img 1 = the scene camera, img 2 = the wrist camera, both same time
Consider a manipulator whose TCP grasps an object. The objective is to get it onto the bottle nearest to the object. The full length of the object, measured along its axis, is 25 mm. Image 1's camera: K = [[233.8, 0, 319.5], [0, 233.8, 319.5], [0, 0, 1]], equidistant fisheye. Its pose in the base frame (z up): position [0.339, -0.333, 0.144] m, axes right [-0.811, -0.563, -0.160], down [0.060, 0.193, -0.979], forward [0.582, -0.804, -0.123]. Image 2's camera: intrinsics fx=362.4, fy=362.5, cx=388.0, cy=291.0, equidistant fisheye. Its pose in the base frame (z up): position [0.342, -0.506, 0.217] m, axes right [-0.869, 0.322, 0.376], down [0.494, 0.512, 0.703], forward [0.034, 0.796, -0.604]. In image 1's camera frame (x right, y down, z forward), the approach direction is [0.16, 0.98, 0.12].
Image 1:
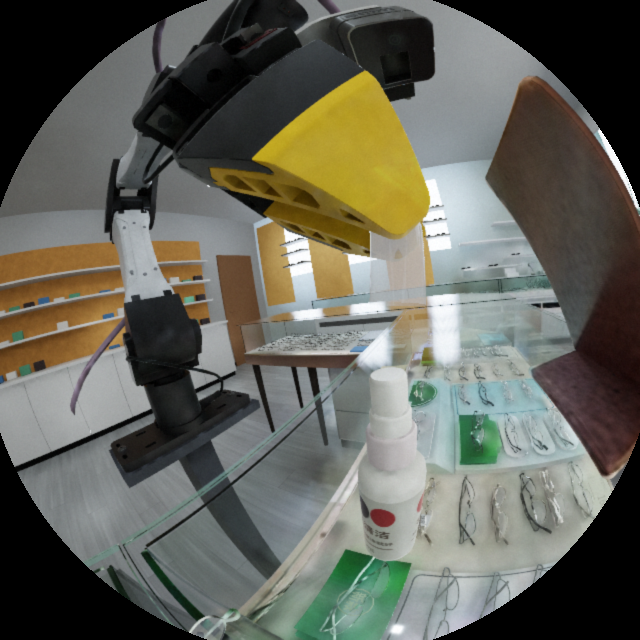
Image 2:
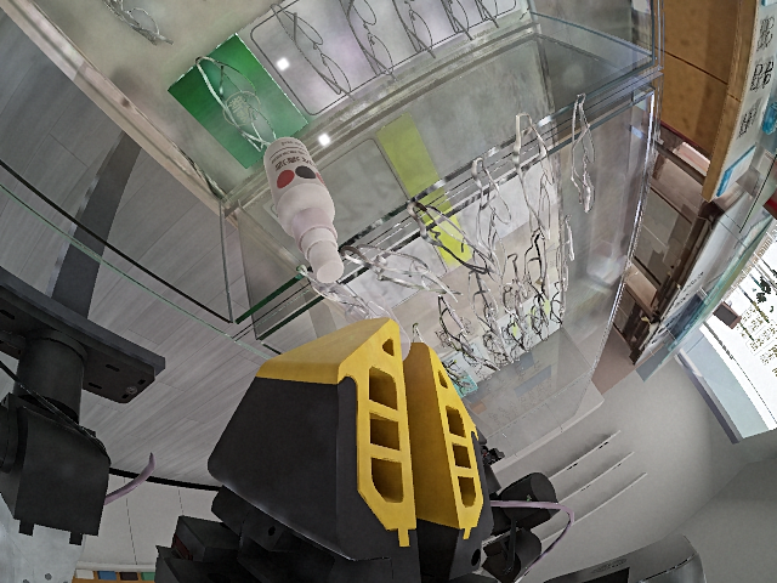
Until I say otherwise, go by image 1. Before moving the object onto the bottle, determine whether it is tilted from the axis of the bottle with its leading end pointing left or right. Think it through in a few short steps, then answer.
Leading end at [397, 304]
10 mm back along its center line: [397, 270]
If it were straight, that would be at [392, 269]
The difference has a component of 4.9 px right
At about 3.44 px/mm, that's 4.9 / 3.44 = 1.4 mm
Its rear end leans asin(1.4 / 10) = 8° that way, so its leading end points left
Answer: Left

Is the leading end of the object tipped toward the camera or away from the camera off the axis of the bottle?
Toward

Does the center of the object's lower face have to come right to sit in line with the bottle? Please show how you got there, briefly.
Leading end at [397, 304], bottle at [387, 373]
Gap along the axis ≈ 22.6 mm
Pushed straight on, it lands at [404, 378]
Its miss has a component of 16.2 px right
Scale that way ≈ 3.12 px/mm
Offset = 16.2 / 3.12 = 5.2 mm
Answer: No

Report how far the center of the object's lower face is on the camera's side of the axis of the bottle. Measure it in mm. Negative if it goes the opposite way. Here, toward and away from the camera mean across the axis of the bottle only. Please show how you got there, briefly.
Image 1: leading end at [397, 304], bottle at [387, 373]
Image 2: leading end at [365, 309], bottle at [330, 273]
Let g be the gap along the axis, d the offset away from image 1's camera, and s the offset to the right in image 1
s ≈ 5.2 mm
In image 1 it looks 18.9 mm out along the axis: 0.92 g + 0.38 d - 0.01 s = 18.9
In image 2 it looks 17.5 mm out along the axis: 0.72 g - 0.6 d - 0.35 s = 17.5
Solving: g = 22.7 mm, d = -5.0 mm
Answer: 5.0
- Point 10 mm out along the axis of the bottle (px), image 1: [385, 344]
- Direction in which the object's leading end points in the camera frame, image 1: [-0.03, 1.00, 0.01]
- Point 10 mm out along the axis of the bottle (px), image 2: [337, 290]
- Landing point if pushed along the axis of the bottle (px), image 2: [346, 269]

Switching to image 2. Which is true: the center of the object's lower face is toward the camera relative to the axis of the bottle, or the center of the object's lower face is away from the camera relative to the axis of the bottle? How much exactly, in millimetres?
Away, 1.9 mm
